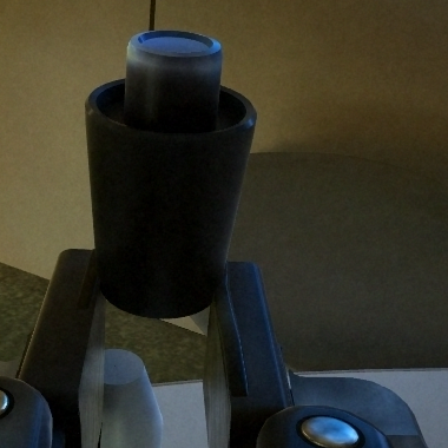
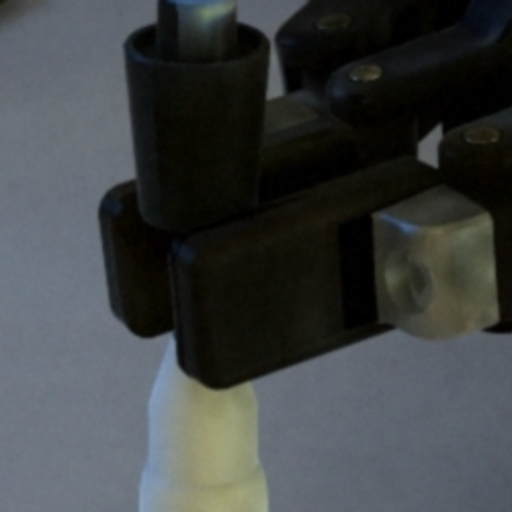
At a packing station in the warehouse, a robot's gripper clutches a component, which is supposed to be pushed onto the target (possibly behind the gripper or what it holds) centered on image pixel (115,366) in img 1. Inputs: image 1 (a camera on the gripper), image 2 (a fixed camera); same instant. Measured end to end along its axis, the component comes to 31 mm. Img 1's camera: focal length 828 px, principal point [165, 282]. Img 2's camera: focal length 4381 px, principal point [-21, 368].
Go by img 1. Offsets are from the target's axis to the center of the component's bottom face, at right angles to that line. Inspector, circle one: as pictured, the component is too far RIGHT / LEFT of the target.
Right
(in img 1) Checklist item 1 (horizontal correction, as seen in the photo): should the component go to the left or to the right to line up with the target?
Left
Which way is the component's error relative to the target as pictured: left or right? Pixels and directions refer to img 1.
Right
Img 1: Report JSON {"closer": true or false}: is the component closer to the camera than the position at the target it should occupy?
{"closer": true}
